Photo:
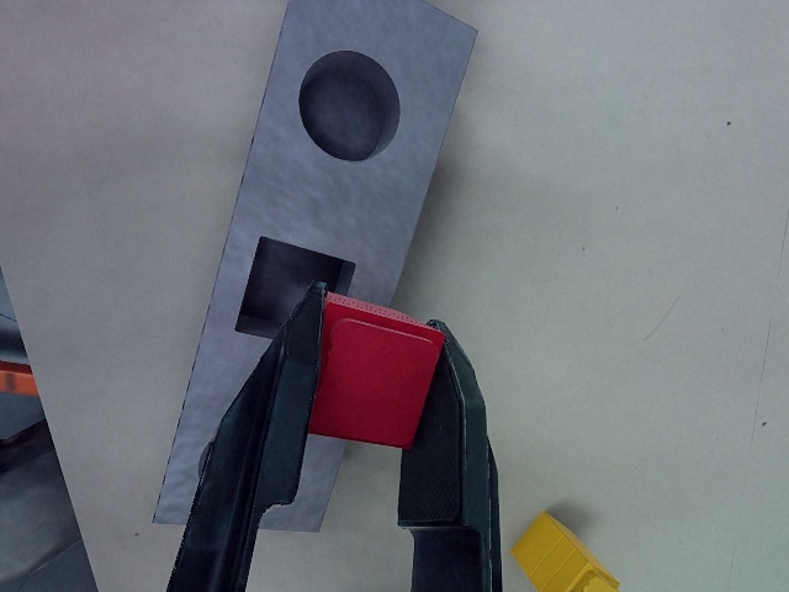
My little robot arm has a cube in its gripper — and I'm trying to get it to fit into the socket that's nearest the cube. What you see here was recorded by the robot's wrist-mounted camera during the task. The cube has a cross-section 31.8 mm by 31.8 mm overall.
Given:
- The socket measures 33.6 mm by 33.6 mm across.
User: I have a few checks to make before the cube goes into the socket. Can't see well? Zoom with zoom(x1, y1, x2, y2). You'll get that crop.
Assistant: zoom(200, 190, 500, 490)
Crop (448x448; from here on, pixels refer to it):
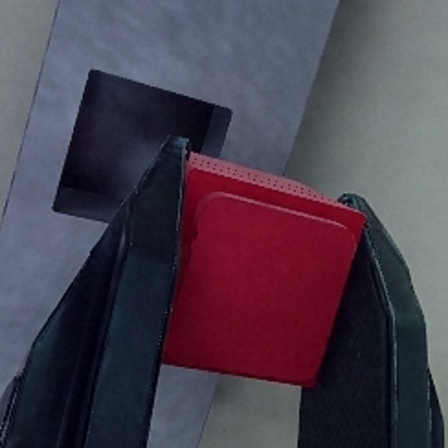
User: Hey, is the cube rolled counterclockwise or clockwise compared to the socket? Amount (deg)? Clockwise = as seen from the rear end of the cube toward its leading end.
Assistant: 1° clockwise
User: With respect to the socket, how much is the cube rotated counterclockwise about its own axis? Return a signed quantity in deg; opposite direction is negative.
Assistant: -1
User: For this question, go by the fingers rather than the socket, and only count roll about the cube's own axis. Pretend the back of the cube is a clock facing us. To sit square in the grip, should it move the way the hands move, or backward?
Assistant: It should move the way the hands move, 2°.
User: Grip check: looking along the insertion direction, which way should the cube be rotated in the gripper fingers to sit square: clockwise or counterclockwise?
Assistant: Clockwise
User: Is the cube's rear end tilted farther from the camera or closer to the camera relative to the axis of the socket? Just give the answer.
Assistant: Closer
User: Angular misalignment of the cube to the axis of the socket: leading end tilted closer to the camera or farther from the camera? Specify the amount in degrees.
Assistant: 5° farther
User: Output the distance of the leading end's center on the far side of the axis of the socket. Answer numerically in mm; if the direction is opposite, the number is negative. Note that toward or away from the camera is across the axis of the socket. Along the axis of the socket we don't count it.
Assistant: +18.7
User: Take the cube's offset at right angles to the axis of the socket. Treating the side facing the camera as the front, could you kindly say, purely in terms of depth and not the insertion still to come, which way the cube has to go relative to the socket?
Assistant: Toward the front
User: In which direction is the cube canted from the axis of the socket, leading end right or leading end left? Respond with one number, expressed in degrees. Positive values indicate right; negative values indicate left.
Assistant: -3
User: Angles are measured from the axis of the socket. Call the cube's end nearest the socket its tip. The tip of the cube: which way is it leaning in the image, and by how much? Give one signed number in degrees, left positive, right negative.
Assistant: 3°
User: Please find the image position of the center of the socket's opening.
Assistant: (144, 159)
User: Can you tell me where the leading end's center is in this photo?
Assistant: (214, 231)
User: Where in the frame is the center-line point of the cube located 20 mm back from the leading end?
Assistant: (233, 255)
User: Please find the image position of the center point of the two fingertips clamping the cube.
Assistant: (269, 170)
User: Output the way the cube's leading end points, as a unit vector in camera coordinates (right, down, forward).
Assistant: [-0.30, -0.12, 0.95]
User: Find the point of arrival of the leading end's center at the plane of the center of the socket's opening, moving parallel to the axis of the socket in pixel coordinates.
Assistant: (205, 215)
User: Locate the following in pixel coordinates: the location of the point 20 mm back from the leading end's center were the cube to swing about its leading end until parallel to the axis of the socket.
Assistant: (231, 265)
